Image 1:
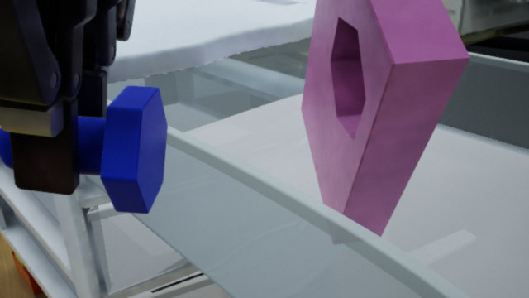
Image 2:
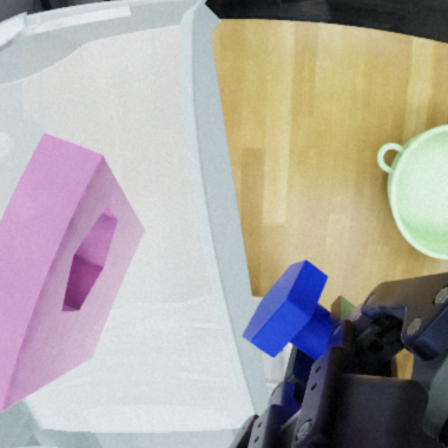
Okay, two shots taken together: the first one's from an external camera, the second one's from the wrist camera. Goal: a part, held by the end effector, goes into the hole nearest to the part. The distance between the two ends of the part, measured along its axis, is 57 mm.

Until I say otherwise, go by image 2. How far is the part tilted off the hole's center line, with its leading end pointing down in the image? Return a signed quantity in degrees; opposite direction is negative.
-12

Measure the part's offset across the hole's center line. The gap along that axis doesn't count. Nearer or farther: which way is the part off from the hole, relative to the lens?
Farther

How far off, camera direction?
14.2 mm too far from the camera.

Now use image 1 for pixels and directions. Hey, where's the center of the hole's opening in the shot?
(346, 78)

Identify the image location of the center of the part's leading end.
(153, 150)

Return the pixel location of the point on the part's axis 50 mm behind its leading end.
(27, 141)

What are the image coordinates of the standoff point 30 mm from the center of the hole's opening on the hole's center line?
(272, 84)

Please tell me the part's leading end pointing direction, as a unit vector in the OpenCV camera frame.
[1.00, 0.06, -0.02]

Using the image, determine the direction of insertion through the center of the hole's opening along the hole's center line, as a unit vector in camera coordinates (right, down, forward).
[0.99, -0.10, 0.11]

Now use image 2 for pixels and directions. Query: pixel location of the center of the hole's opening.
(91, 262)

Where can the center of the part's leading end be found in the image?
(272, 299)

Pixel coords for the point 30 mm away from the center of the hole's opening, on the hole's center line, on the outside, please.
(155, 290)

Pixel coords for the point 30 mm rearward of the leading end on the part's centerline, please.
(322, 336)

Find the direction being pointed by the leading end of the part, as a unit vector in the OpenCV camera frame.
[-0.81, -0.57, -0.15]

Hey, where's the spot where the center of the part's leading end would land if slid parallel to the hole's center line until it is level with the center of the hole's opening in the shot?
(113, 231)

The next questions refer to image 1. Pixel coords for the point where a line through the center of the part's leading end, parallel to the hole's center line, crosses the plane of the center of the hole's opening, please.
(350, 131)

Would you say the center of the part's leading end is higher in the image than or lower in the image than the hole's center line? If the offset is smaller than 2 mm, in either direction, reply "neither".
lower
